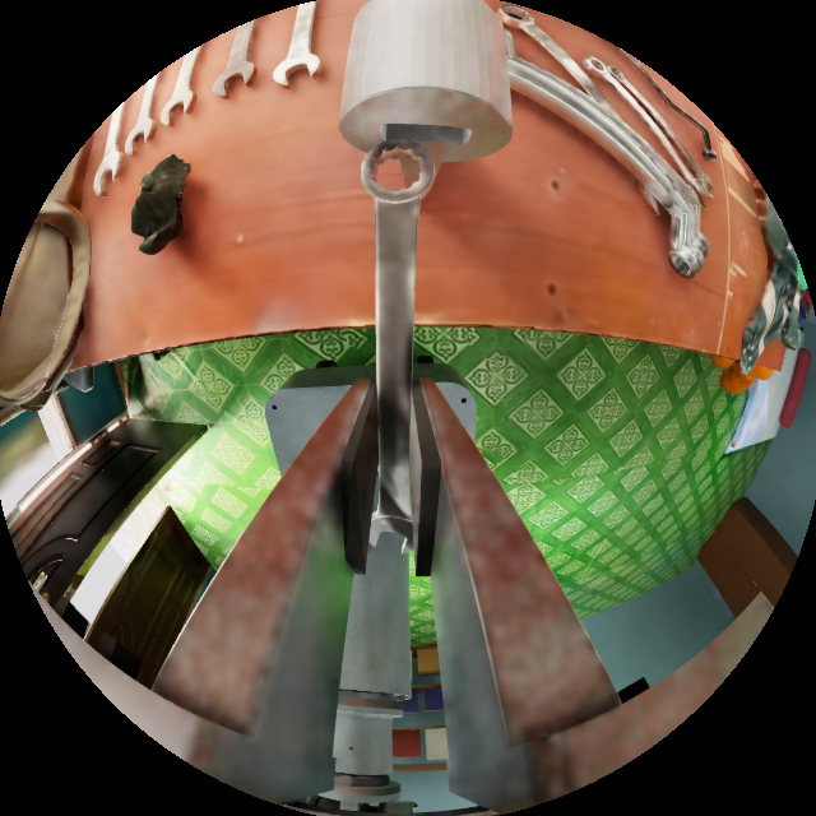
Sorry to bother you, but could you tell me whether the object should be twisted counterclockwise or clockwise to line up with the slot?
Clockwise

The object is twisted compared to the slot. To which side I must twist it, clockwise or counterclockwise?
Clockwise

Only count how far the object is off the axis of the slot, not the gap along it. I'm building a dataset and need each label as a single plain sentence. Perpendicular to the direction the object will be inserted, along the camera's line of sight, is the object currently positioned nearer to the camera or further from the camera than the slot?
It is positioned further from the camera.

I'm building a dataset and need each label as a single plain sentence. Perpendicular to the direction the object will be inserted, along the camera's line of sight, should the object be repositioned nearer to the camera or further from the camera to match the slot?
It should be repositioned nearer to the camera.

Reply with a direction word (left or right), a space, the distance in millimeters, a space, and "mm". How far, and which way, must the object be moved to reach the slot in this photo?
right 7 mm

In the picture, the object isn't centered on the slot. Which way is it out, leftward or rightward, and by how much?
Leftward, 7 mm

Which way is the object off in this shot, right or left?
It's off to the left.

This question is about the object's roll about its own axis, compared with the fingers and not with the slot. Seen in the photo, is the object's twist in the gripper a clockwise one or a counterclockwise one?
It's a counterclockwise twist.

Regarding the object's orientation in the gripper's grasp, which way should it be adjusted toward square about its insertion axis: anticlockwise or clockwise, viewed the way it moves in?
Clockwise

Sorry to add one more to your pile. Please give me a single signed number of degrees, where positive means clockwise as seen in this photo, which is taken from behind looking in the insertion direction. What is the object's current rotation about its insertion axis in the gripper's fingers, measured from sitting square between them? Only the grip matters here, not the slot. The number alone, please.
-7
